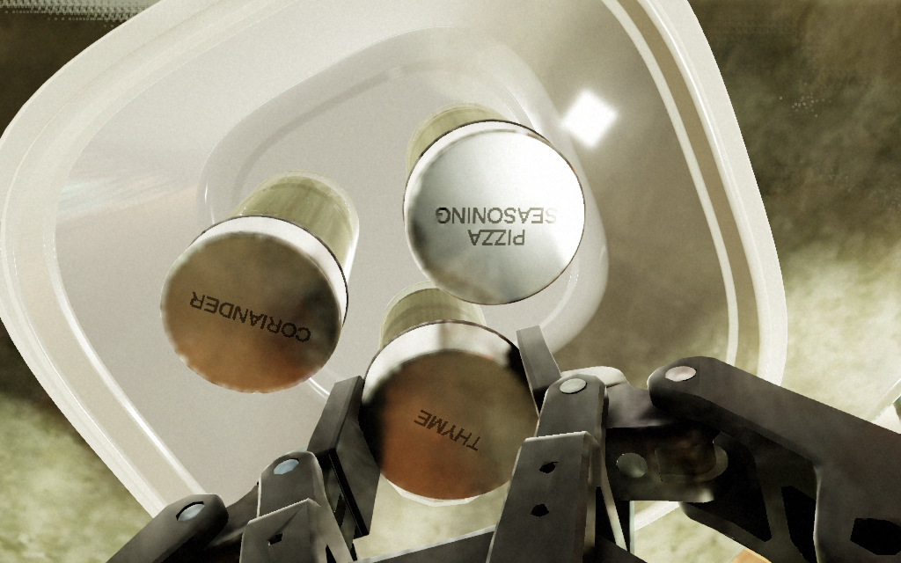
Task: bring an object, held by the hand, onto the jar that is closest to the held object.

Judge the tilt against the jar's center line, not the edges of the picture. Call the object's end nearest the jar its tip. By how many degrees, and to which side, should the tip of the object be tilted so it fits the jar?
3.8° to the left
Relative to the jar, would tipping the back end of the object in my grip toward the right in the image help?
Yes
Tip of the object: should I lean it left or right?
Left.
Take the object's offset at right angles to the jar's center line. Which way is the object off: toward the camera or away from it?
Toward the camera, 20.6 mm.
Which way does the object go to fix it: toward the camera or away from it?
Away from the camera, 20.6 mm.
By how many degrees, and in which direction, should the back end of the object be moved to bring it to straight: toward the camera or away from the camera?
2.1°, toward the camera
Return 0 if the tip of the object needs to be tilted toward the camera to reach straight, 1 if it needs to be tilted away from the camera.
1
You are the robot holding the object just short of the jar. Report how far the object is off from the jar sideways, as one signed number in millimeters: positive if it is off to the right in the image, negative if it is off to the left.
+2.7 mm
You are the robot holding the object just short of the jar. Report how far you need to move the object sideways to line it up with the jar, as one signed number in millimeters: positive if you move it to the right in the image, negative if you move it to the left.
-2.7 mm
